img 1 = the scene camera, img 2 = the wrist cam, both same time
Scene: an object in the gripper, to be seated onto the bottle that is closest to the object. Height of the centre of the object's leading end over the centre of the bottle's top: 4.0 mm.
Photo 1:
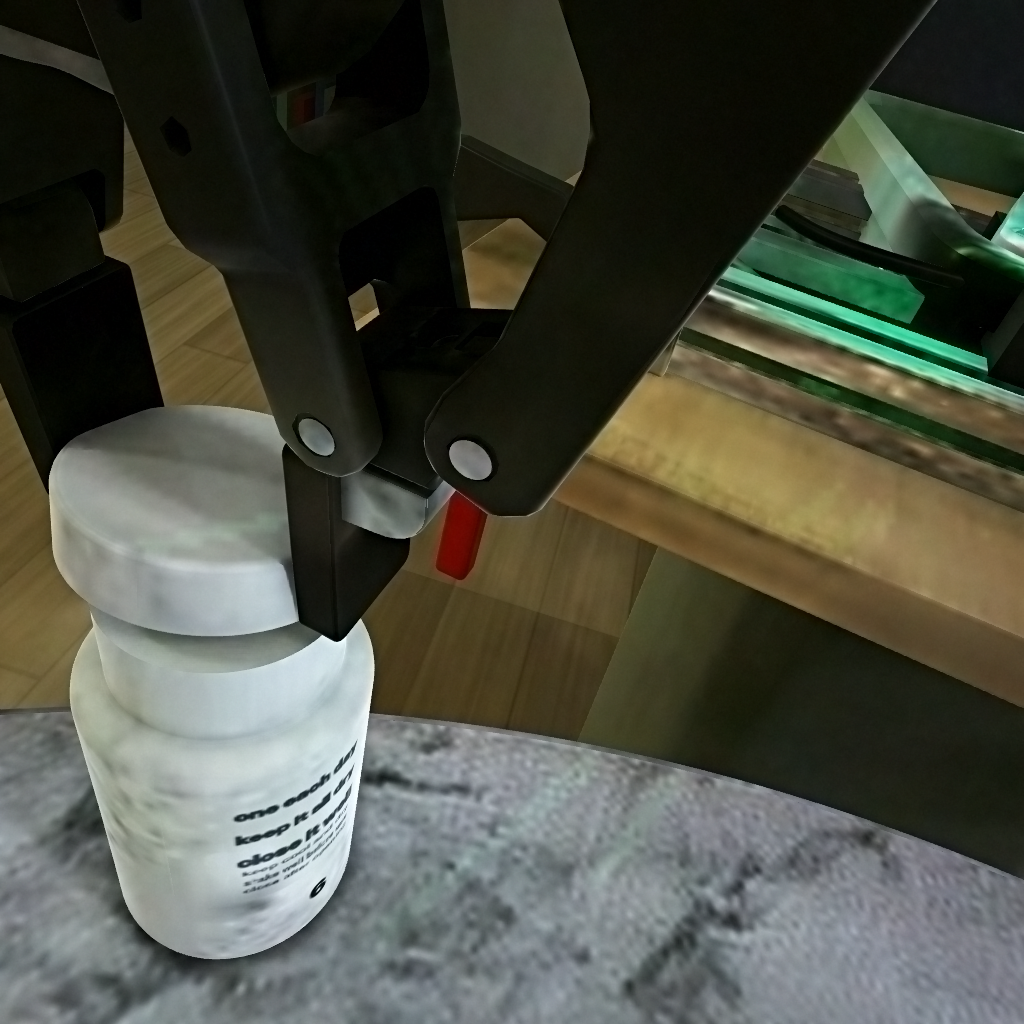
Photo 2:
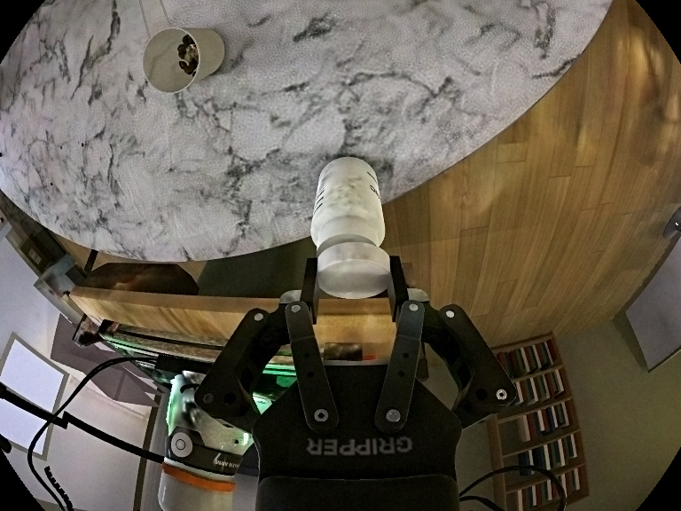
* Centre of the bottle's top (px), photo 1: (226, 573)
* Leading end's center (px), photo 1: (218, 539)
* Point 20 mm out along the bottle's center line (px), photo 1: (221, 479)
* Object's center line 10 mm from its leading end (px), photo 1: (221, 489)
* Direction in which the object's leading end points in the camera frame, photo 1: [-0.26, 0.82, 0.52]
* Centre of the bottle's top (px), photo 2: (348, 257)
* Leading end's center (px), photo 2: (353, 264)
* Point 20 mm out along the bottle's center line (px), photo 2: (348, 282)
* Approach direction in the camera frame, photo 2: [0.02, -0.72, 0.69]
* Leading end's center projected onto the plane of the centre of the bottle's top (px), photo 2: (353, 260)
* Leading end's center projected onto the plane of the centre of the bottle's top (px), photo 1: (219, 556)
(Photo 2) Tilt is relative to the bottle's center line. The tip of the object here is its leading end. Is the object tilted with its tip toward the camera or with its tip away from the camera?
It's tilted 7.6° with its tip toward the camera.
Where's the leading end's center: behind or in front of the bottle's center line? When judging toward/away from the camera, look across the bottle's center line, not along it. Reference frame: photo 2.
Behind
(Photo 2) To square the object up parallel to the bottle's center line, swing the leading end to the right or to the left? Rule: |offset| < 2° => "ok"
ok
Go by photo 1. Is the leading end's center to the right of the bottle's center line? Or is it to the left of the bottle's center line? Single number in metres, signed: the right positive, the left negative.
-0.0009
